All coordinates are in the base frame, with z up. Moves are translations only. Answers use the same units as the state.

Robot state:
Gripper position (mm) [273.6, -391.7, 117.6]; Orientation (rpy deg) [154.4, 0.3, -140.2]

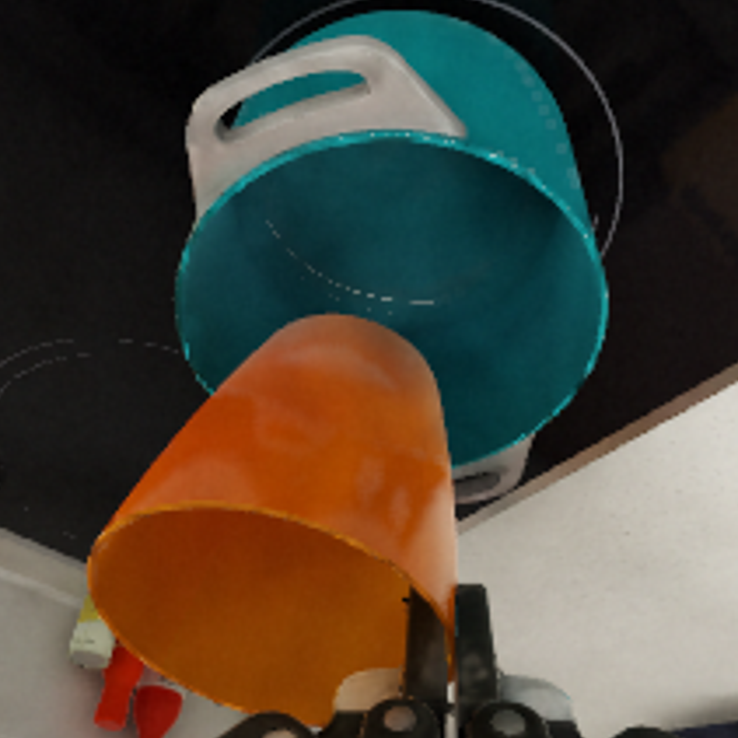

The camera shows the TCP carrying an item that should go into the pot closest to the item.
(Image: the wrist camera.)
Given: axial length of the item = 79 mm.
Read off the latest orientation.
[154.4, 0.3, -140.2]

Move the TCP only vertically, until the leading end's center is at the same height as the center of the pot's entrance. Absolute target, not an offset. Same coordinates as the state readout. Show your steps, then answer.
Now at [273.6, -391.7, 117.6]
Move by [0.0, 0.0, -10.3]
x: 273.6 + 0.0 = 273.6
y: -391.7 + 0.0 = -391.7
z: 117.6 - 10.3 = 107.3
So: [273.6, -391.7, 107.3]
